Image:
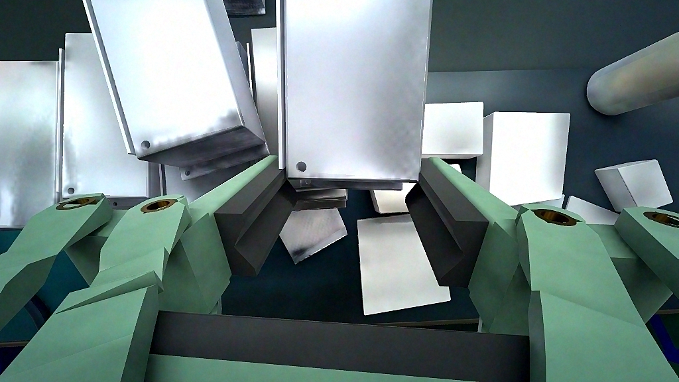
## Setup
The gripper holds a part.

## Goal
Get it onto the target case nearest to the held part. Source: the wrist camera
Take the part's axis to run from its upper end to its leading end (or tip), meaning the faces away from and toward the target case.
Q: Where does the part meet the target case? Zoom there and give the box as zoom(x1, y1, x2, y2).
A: zoom(180, 0, 530, 350)
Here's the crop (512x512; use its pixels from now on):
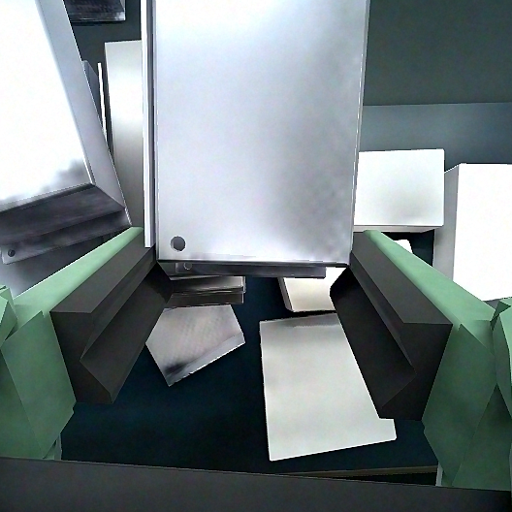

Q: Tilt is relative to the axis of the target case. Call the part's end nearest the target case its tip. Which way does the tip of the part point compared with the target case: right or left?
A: Right

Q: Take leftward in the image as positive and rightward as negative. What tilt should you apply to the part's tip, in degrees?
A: 6.9°

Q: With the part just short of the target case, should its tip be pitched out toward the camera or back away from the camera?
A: Out toward the camera

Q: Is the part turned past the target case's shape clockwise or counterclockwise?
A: clockwise

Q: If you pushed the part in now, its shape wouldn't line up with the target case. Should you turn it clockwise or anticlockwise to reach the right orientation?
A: Turn it anticlockwise.

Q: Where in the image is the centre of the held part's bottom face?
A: (253, 113)

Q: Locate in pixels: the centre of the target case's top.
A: (173, 155)

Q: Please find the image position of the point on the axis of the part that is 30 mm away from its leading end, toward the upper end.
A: (251, 66)

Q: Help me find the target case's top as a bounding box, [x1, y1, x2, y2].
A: [101, 31, 245, 282]

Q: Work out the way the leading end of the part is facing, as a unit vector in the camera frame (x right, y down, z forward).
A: [0.08, -0.14, 0.99]

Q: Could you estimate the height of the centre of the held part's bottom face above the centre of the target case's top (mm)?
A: 25.1 mm

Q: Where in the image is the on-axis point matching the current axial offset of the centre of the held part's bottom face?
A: (160, 124)

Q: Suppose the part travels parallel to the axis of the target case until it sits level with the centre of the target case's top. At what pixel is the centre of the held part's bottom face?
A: (249, 145)

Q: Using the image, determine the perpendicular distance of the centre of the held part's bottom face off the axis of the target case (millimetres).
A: 31.5 mm
